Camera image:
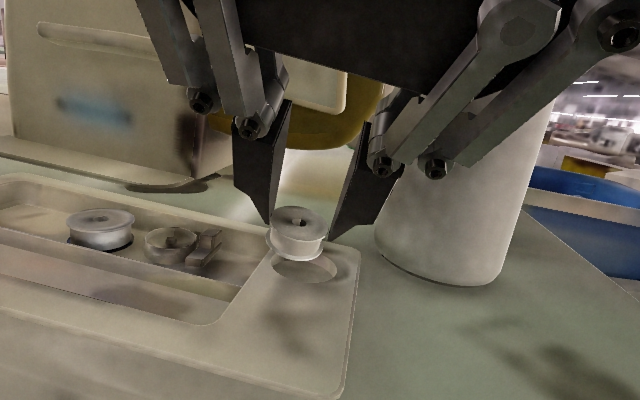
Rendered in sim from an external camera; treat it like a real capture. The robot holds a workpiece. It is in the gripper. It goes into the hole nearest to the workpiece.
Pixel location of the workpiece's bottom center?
[294, 241]

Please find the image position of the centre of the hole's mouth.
[303, 264]

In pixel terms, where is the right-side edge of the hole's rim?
[337, 270]

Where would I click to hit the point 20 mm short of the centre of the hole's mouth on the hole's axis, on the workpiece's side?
[311, 219]

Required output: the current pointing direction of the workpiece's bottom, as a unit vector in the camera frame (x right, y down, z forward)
[-0.24, 0.84, 0.48]

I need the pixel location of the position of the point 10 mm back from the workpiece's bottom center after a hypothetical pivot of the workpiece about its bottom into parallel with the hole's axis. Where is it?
[297, 220]

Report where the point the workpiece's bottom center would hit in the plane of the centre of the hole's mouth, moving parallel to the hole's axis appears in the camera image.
[293, 249]

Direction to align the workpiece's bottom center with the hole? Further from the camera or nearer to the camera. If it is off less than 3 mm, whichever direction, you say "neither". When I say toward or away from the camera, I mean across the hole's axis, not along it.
nearer

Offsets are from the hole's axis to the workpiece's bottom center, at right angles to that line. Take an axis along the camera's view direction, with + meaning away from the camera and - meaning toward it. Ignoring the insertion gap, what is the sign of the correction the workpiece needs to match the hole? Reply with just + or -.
-

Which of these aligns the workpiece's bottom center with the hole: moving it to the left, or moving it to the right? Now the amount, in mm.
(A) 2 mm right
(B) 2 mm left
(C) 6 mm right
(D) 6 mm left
C

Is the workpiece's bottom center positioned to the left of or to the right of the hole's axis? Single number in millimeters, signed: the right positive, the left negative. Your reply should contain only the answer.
-6

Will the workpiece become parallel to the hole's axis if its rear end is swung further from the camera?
yes

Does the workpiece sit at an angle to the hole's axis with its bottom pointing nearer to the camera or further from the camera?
further

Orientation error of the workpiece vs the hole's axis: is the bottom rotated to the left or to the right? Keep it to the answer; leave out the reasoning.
left

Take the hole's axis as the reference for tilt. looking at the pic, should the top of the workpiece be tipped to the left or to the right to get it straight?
left
